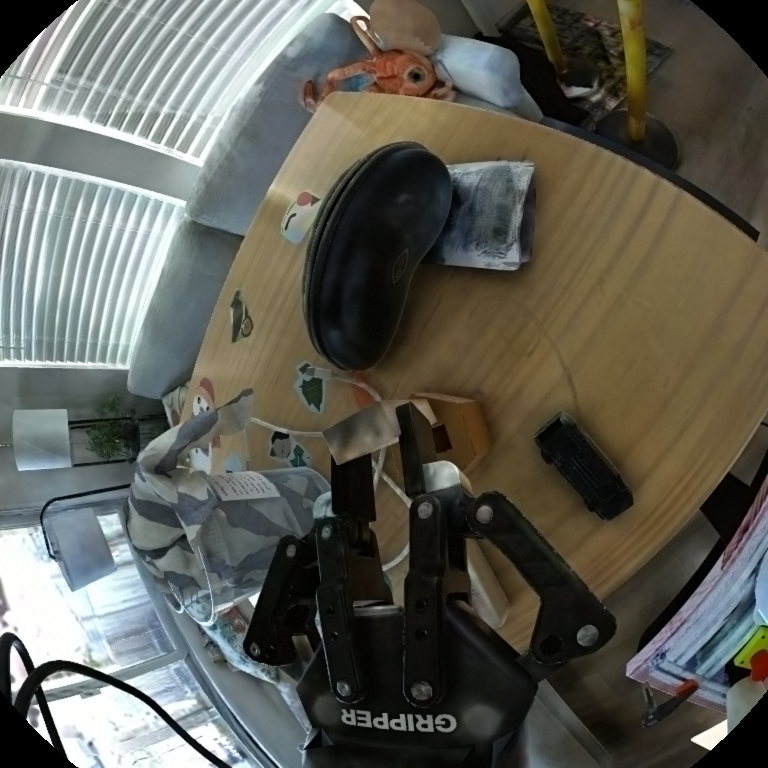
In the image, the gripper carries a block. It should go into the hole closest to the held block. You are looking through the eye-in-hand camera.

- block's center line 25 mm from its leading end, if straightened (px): [388, 424]
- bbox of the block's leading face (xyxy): [387, 398, 437, 441]
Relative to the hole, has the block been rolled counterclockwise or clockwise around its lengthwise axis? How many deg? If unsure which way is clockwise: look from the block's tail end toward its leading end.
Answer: 7.9° counterclockwise
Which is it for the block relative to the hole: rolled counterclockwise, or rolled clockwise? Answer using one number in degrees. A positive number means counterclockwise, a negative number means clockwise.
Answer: +7.9
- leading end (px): [412, 420]
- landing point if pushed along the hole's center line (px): [417, 419]
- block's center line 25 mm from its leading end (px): [398, 424]
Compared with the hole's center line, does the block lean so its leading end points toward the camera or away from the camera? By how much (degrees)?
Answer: 13.8° away
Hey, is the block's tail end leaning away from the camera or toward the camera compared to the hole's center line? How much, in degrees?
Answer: 13.8° toward
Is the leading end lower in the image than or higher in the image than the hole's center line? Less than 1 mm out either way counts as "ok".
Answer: higher
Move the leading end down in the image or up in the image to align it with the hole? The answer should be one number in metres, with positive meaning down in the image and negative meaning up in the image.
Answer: +0.0147
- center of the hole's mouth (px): [427, 443]
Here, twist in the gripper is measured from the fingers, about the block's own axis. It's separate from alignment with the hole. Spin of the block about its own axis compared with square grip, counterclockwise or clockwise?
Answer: counterclockwise
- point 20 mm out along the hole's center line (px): [410, 448]
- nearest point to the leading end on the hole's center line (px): [422, 444]
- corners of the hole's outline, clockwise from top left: [403, 436], [443, 422], [452, 449], [411, 462]
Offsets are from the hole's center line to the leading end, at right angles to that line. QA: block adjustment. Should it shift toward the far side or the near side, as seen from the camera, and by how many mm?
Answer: Near side, 2.6 mm
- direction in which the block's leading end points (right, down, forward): [0.35, 0.04, 0.94]
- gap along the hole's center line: 0.0065 m
